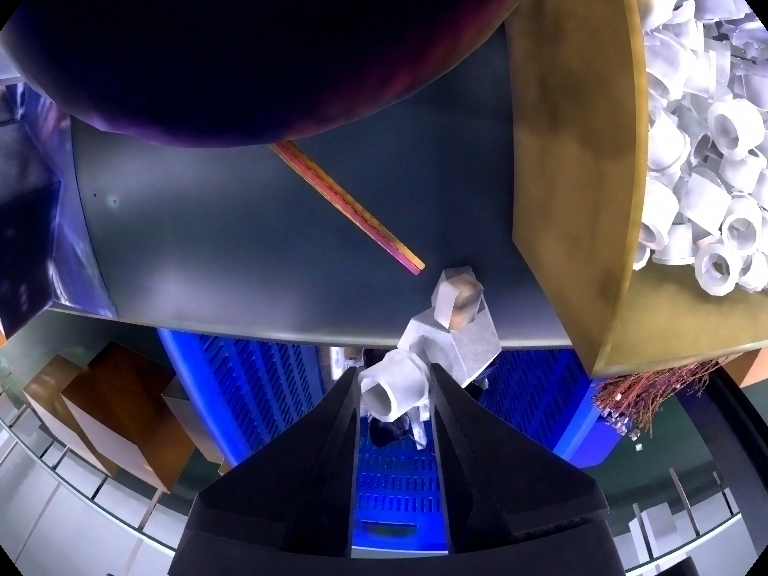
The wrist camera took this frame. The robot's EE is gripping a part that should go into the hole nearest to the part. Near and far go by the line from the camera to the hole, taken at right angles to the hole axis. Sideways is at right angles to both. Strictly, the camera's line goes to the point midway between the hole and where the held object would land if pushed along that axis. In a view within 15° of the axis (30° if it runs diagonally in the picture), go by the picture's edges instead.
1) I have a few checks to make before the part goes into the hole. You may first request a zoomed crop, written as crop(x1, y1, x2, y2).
crop(350, 280, 520, 450)
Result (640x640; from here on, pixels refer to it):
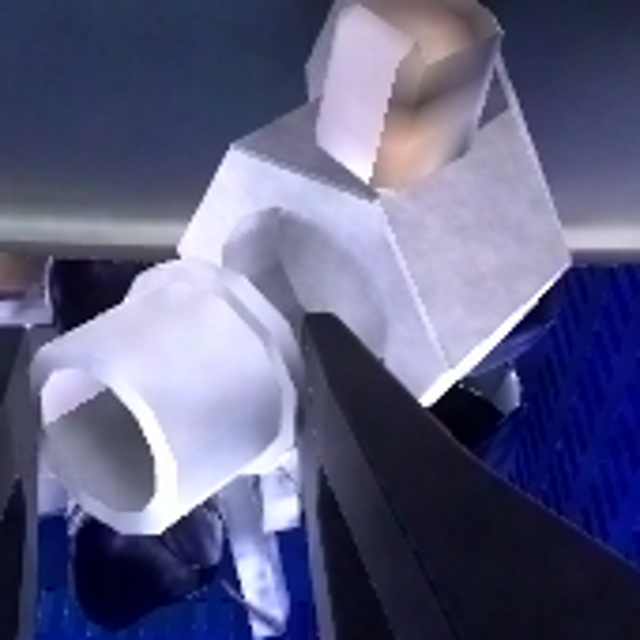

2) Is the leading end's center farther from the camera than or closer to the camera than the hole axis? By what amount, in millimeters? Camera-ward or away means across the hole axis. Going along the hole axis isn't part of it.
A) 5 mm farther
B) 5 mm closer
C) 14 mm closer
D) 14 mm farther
B

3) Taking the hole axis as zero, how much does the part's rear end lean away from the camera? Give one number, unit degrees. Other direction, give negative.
-5

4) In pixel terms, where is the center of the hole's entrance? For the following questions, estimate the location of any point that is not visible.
(300, 307)

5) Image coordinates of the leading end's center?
(218, 363)

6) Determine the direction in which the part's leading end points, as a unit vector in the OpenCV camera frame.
[0.70, -0.25, 0.67]

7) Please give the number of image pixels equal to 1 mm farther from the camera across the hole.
5.5

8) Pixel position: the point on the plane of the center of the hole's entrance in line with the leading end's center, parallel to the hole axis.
(325, 291)

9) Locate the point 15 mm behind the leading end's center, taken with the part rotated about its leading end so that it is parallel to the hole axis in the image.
(108, 436)
